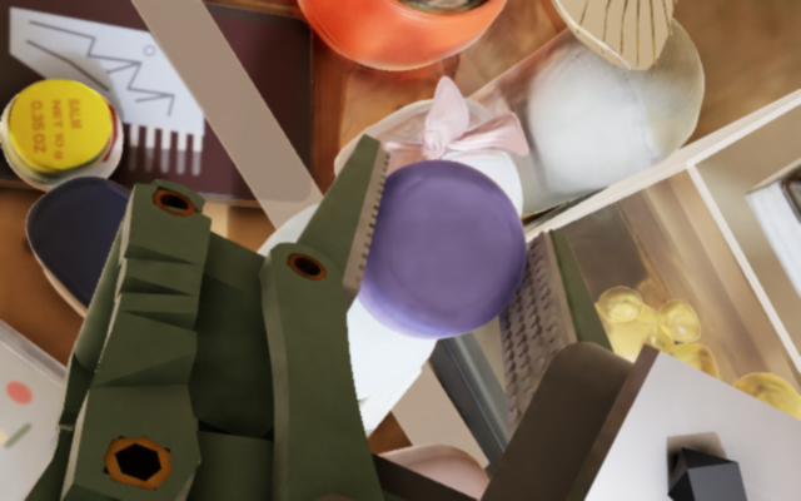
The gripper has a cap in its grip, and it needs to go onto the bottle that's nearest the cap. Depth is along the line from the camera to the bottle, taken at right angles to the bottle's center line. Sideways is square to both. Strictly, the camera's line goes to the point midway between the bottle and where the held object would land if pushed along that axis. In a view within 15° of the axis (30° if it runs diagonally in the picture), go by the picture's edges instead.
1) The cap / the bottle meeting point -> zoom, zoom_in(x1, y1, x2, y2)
zoom_in(200, 120, 540, 460)
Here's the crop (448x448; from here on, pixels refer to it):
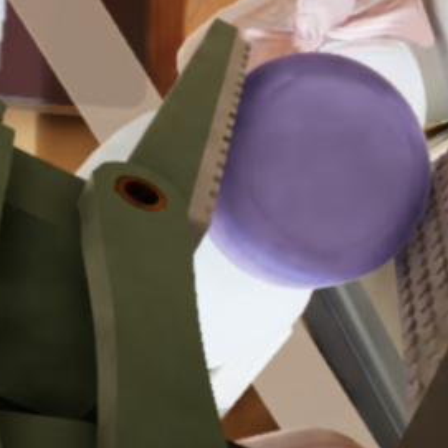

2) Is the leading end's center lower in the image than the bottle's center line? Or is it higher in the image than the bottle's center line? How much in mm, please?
0.3 mm lower

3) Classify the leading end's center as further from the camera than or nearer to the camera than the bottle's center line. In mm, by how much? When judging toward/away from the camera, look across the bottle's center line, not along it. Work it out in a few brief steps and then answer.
Leading end at x=299, y=177, bottle at x=263, y=196
Gap along the axis ≈ 28.8 mm
Pushed straight on, it lands at x=248, y=206
Its miss has a component of 18.3 px nearer to the camera
Scale that way ≈ 4.26 px/mm
Offset = 18.3 / 4.26 = 4.3 mm
Answer: 4.3 mm nearer

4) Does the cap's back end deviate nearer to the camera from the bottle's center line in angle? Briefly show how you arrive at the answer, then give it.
If it were straight, the cap would be seen about 26° from end-on
It's seen about 19° from end-on
Its back end leans 26 - 19 = 7° nearer to the camera, so its leading end points further from the camera
Answer: Yes
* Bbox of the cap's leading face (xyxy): [189, 69, 403, 289]
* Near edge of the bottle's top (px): x=190, y=237
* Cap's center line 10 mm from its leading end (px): x=315, y=168
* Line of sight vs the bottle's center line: 24°
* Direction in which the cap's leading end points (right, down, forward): [-0.25, 0.17, 0.95]
